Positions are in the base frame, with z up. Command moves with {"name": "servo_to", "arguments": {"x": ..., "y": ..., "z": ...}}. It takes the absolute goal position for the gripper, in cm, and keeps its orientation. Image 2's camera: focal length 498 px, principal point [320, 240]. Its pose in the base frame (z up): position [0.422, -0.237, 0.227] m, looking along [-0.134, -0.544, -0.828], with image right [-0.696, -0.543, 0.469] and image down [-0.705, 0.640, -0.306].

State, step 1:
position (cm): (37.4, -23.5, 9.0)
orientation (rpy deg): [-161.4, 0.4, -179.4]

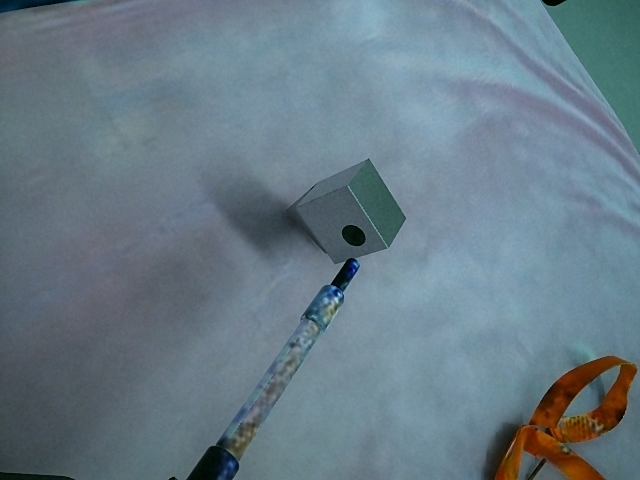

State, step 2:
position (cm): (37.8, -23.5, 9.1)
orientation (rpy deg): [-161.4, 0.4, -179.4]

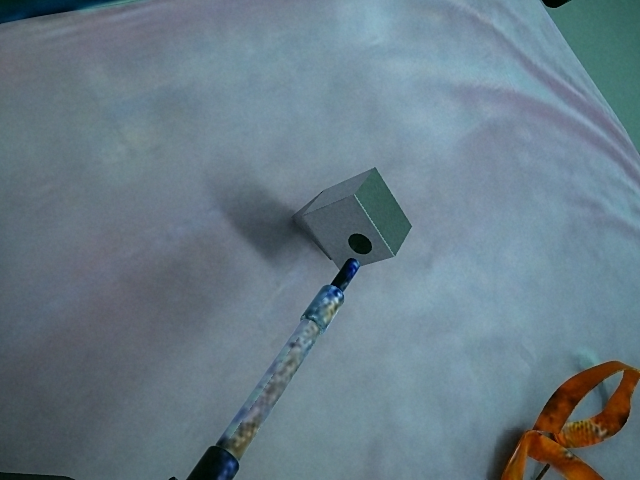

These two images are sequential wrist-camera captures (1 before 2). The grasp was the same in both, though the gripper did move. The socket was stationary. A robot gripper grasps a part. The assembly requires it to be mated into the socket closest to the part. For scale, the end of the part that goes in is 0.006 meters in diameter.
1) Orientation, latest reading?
[-161.4, 0.4, -179.4]
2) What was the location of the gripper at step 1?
(37.4, -23.5, 9.0)
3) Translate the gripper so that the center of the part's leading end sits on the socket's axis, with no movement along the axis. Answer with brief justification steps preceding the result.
Now at (37.8, -23.5, 9.1)
Move by (0.1, 0.1, -0.4)
x: 37.8 + 0.1 = 37.9
y: -23.5 + 0.1 = -23.4
z: 9.1 - 0.4 = 8.7
Answer: {"name": "servo_to", "arguments": {"x": 37.9, "y": -23.4, "z": 8.7}}
